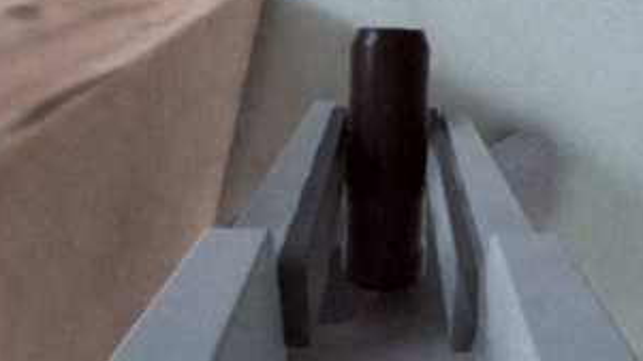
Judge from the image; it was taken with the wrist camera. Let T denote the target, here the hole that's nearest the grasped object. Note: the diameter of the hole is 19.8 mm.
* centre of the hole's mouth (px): (333, 281)
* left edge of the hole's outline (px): (283, 284)
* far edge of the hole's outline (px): (334, 246)
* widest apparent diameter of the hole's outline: 101 px
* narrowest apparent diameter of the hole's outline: 77 px
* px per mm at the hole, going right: 5.0
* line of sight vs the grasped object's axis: 58°
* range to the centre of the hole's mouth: 9.3 cm
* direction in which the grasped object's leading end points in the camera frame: [-0.03, 0.98, 0.18]
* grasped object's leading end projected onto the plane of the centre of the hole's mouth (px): (383, 280)
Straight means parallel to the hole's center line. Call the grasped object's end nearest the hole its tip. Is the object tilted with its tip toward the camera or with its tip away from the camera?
It's tilted 12° with its tip toward the camera.
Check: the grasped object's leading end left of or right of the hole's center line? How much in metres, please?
right, 0.0102 m
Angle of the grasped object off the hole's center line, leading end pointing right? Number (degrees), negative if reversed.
-2
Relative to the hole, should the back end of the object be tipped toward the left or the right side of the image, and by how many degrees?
Toward the left side, 2 degrees
